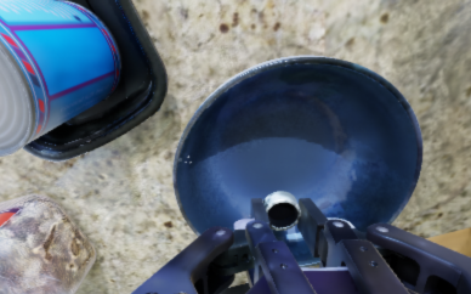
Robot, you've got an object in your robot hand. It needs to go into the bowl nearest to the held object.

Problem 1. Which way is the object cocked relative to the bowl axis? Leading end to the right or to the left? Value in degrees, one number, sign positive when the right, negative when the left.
-4
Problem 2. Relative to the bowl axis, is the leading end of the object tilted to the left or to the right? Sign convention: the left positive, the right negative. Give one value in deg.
4
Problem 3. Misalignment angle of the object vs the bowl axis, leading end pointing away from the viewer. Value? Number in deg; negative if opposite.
4
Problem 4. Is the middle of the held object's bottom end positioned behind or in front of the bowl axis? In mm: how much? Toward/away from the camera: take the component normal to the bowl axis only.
In front, 6.5 mm
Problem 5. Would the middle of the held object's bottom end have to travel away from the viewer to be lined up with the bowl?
Yes
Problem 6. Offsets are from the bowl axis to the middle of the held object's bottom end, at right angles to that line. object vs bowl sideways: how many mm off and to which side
10.1 mm, left
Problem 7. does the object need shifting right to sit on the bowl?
yes
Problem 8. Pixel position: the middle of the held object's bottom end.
(279, 206)
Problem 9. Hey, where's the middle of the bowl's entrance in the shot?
(290, 191)
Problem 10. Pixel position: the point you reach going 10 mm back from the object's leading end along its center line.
(282, 215)
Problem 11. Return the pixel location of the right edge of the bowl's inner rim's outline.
(419, 160)
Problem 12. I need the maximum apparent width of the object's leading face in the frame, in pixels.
36 px
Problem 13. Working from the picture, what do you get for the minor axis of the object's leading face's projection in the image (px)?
30 px
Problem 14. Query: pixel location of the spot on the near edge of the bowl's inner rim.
(262, 71)
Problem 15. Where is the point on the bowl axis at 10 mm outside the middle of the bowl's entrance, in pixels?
(292, 199)
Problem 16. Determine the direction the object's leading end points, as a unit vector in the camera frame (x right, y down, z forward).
[0.01, -0.49, 0.87]
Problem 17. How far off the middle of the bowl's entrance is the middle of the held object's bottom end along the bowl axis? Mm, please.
23.3 mm
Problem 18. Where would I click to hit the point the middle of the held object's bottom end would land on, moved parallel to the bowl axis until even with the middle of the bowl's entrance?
(275, 187)
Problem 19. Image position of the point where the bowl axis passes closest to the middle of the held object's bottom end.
(296, 210)
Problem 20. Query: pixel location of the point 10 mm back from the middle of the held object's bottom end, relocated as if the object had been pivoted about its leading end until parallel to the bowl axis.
(281, 216)
